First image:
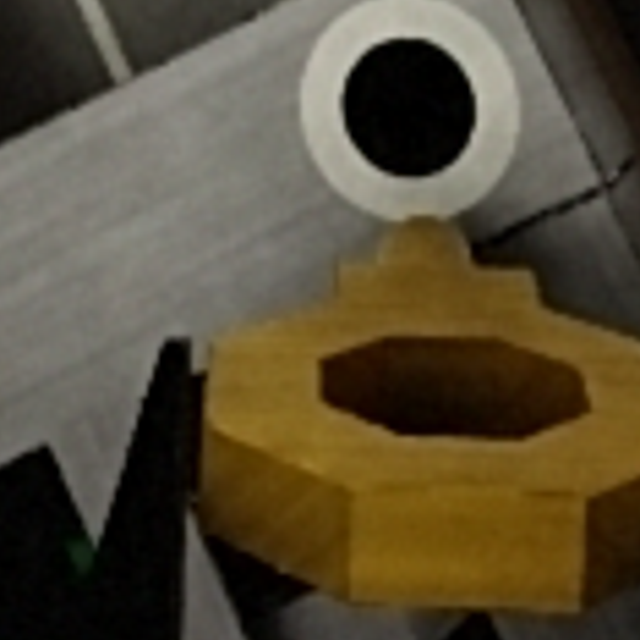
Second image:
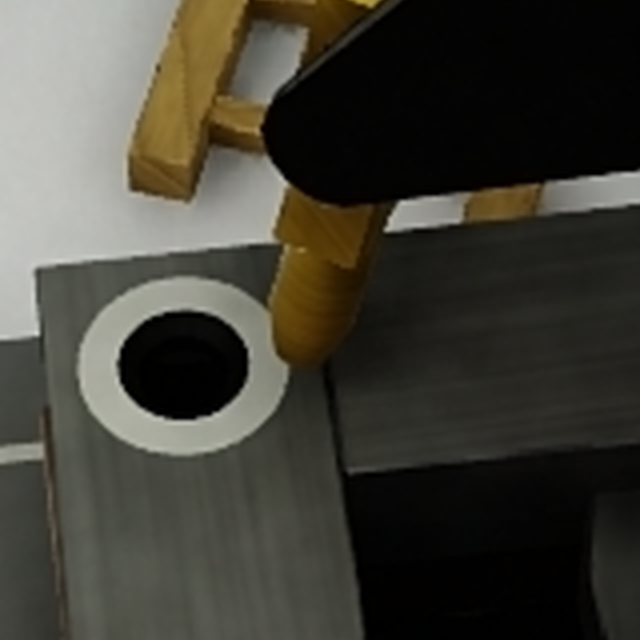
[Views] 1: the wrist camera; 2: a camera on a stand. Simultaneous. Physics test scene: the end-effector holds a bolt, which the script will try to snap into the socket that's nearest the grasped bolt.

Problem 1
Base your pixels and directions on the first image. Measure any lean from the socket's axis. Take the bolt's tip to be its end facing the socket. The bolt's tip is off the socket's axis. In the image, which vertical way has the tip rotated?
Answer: Up

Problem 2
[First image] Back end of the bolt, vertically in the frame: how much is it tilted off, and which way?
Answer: 7°, down

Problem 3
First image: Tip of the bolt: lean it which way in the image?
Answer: Right

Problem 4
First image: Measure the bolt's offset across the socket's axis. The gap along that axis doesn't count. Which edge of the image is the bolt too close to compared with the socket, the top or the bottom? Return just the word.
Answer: bottom

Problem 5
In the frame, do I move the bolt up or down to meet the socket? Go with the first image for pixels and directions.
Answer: up

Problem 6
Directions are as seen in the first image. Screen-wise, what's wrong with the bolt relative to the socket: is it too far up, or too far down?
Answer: It's too far down on the screen.

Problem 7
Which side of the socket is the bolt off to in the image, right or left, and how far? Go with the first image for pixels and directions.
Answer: Right, 2 mm

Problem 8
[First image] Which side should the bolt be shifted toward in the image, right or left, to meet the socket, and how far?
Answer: Left, 2 mm
